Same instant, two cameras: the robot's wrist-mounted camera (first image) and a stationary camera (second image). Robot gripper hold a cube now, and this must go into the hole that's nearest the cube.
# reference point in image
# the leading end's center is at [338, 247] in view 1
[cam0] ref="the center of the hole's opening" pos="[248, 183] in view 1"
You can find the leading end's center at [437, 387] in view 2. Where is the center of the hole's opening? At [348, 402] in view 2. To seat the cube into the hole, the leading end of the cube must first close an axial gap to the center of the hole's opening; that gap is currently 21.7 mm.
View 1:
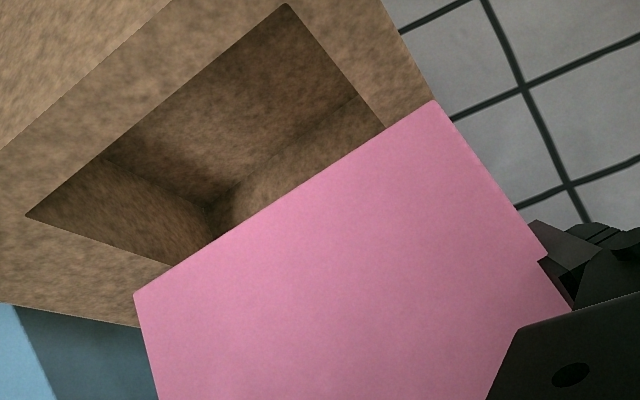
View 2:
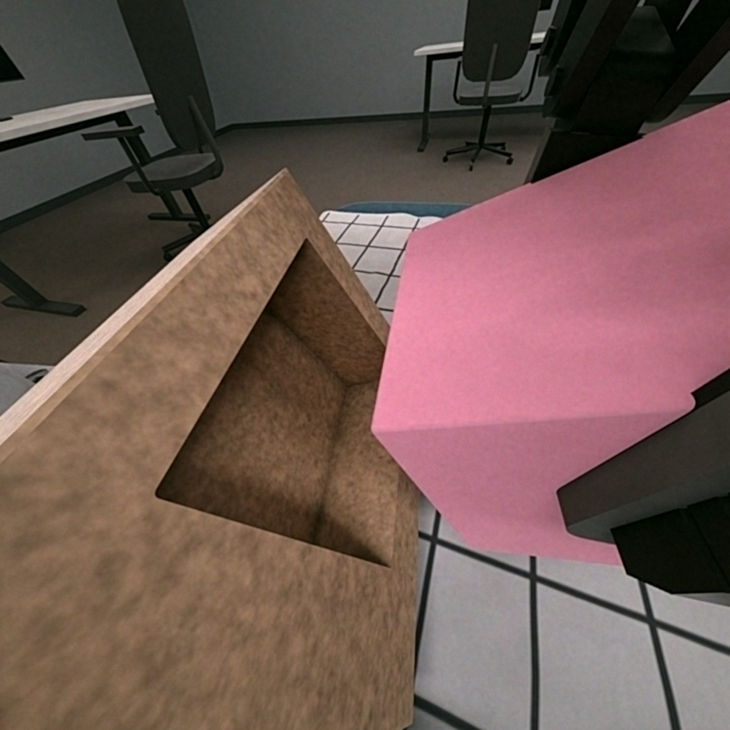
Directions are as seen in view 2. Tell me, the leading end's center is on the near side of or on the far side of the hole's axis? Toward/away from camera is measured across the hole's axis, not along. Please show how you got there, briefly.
View 2: leading end at [437, 387], hole at [348, 402]
View 1: leading end at [338, 247], hole at [248, 183]
Let g be the gap along the axis, d the offset away from view 2's camera, and s the offset downward in view 2
s ≈ 0.3 mm
In view 2 it looks 27.6 mm out along the axis: 0.83 g + 0.56 d = 27.6
In view 1 it looks 14.8 mm across the axis (right is positive): 0.87 d - 0.5 s = 14.8
Solving: g = 21.7 mm, d = 17.2 mm
Final answer: Far side

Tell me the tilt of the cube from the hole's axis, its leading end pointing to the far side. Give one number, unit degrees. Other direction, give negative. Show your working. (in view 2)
Leading end at [437, 387]
50 mm back along its center line: [658, 356]
If it were straight, that would be at [660, 346]
The difference has a component of 4.6 px to the far side
At about 1.99 px/mm, that's 4.6 / 1.99 = 2.3 mm
Its rear end leans asin(2.3 / 50) = 3° that way, so its leading end points to the near side
Final answer: -3

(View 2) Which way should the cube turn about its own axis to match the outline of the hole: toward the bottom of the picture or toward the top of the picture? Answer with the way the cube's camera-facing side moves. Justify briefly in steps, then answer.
Across its leading end, its midline runs from [435, 510] to [438, 317]
Matched to the hole, that would run from [438, 513] to [437, 312]
So it's rolled about 4° toward the top of the picture
Final answer: Down

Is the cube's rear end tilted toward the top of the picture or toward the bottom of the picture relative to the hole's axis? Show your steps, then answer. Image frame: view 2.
Leading end at [437, 387]
50 mm back along its center line: [658, 356]
If it were straight, that would be at [660, 346]
The difference has a component of 9.6 px toward the bottom of the picture
At about 4.59 px/mm, that's 9.6 / 4.59 = 2.1 mm
Its rear end leans asin(2.1 / 50) = 2° that way, so its leading end points toward the top of the picture
Final answer: Down
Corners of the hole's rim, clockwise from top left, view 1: [22, 215], [286, 1], [411, 160], [227, 284]
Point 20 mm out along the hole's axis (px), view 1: [274, 248]
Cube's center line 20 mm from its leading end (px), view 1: [374, 319]
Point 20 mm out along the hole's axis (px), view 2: [412, 390]
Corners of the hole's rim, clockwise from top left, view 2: [306, 236], [406, 375], [391, 568], [151, 496]
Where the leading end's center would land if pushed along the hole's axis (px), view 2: [376, 398]
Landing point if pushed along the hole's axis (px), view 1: [307, 182]

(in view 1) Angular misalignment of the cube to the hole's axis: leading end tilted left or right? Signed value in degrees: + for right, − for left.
-1
